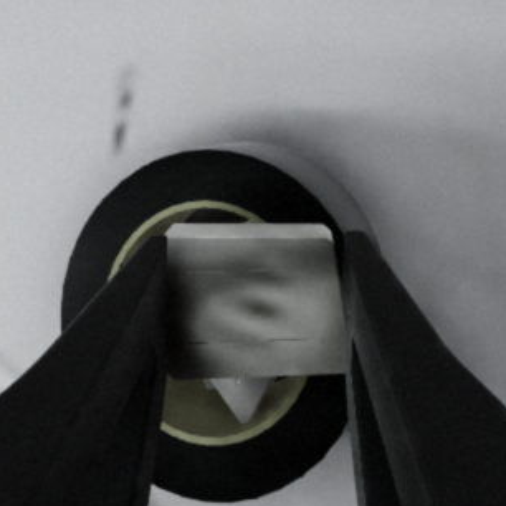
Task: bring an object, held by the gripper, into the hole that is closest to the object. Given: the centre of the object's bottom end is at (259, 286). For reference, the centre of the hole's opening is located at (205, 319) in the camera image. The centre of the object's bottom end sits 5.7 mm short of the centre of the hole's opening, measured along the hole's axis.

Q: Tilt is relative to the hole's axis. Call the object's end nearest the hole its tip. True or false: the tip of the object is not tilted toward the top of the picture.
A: False
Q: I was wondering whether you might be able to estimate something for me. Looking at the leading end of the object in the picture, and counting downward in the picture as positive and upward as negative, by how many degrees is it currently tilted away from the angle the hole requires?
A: -3°
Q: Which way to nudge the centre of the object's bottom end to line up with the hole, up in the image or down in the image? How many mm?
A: down, 7.7 mm
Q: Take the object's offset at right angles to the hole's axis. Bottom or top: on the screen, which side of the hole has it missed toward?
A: top
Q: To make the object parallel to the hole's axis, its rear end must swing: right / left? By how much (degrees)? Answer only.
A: left, 17°
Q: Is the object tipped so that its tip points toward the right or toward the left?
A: Its tip points toward the left.
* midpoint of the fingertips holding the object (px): (258, 263)
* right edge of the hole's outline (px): (310, 328)
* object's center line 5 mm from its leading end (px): (257, 297)
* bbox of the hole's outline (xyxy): [109, 207, 309, 437]
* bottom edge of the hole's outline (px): (201, 438)
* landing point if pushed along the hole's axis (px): (270, 276)
